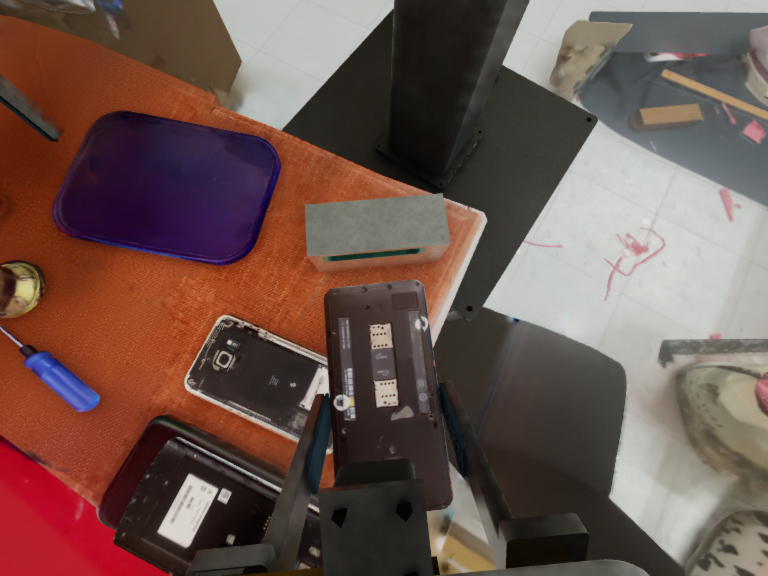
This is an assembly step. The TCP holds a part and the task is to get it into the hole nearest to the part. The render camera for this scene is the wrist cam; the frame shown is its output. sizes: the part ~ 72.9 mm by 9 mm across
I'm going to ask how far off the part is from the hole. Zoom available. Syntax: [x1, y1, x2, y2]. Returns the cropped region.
[190, 176, 590, 576]
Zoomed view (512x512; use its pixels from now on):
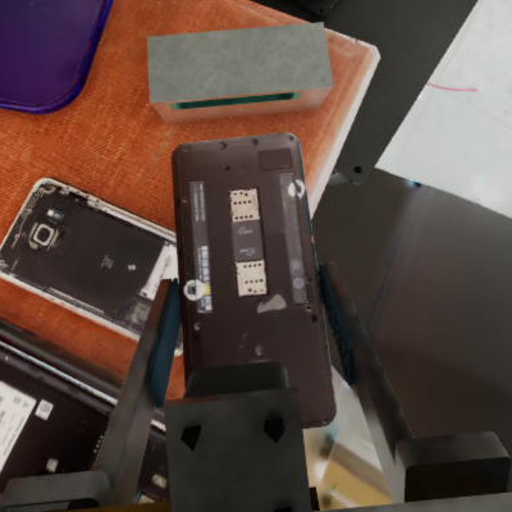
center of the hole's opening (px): x=235, y=101

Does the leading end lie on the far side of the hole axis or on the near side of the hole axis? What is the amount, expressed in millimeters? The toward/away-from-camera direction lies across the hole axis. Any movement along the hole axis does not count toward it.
Can't tell exactly from this view: somewhere between 27.0 mm to the near side and 15.0 mm to the near side. I'd look again from closer, or from another side.
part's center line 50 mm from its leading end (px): x=243, y=228
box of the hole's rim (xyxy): [175, 92, 295, 109]

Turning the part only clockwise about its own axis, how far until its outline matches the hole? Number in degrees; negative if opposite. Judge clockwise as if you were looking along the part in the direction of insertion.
2
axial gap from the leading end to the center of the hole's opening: 30.8 mm
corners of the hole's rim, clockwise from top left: x=175, y=103, x=295, y=92, x=292, y=99, x=178, y=109
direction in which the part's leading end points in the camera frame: [-0.11, -0.97, 0.21]
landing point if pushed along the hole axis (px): x=229, y=88
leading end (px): x=234, y=139
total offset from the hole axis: 23.8 mm
